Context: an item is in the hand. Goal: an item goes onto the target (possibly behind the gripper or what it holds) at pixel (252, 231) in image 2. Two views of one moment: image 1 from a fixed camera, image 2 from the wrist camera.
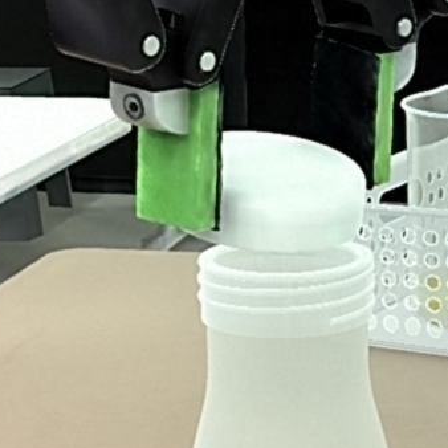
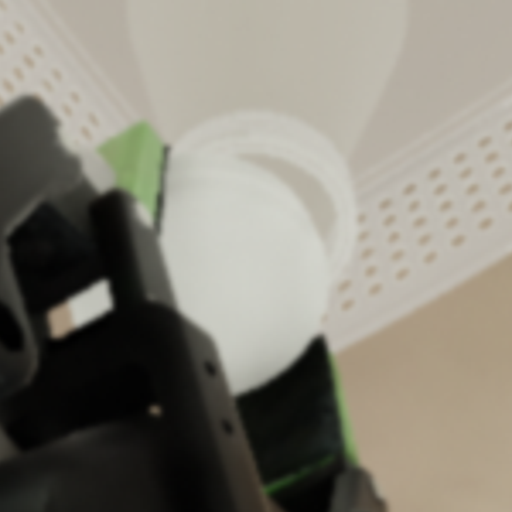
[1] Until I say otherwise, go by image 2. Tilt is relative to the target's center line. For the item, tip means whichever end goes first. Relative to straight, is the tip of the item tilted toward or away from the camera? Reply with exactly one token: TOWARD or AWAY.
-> AWAY
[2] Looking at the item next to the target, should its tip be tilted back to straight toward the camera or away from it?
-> Its tip should be tilted back toward the camera.
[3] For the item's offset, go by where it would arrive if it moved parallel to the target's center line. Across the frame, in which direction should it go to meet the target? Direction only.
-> right
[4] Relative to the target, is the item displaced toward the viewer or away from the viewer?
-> Away from the viewer
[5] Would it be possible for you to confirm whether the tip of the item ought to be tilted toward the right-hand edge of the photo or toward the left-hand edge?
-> It ought to be tilted toward the right-hand edge.
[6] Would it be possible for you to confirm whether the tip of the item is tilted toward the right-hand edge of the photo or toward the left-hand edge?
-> It is tilted toward the left-hand edge.
